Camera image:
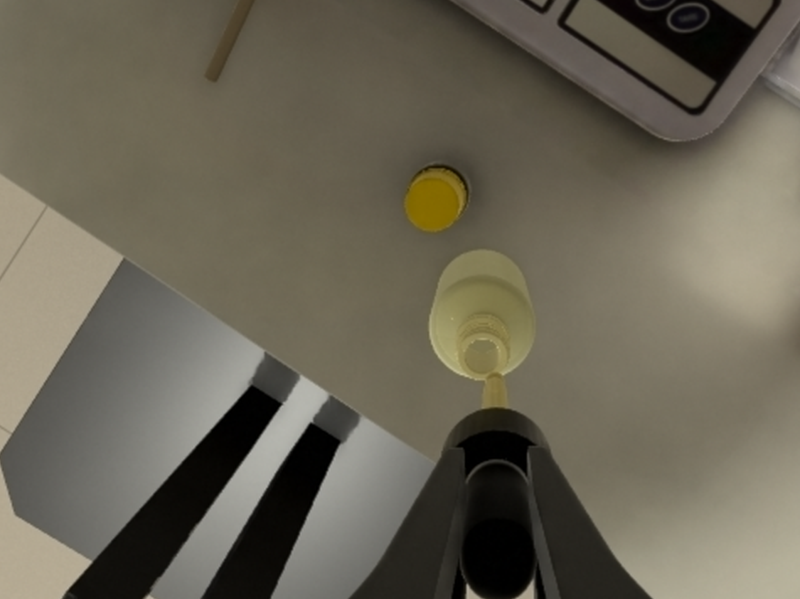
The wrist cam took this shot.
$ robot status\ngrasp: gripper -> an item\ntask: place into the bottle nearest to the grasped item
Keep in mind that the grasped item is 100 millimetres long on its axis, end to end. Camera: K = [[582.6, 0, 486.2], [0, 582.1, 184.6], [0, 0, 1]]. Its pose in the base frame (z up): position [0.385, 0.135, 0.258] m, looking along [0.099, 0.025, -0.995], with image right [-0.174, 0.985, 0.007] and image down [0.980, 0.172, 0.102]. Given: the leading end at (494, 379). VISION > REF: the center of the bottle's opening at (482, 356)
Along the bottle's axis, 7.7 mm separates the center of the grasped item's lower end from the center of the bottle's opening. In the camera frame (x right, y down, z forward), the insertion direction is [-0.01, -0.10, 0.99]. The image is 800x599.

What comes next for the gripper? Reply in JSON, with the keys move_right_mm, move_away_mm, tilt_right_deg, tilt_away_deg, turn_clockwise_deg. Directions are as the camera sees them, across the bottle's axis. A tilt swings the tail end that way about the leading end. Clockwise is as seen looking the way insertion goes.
{"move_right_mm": -3.7, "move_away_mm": -4.3, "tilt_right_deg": 1, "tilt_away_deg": 9, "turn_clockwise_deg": 0}
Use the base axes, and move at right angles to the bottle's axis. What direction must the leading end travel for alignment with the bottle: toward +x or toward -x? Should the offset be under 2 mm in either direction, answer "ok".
-x
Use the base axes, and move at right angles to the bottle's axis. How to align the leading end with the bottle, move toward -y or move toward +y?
-y
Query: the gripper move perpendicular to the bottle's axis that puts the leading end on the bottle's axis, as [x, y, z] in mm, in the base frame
[-3.5, -4.4, 0.0]
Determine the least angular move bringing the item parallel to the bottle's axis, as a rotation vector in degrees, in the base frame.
[-2, 8, 0]
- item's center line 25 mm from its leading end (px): (495, 405)
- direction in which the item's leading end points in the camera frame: [0.01, 0.05, 1.00]
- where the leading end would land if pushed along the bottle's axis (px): (494, 368)
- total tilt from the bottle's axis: 9 deg
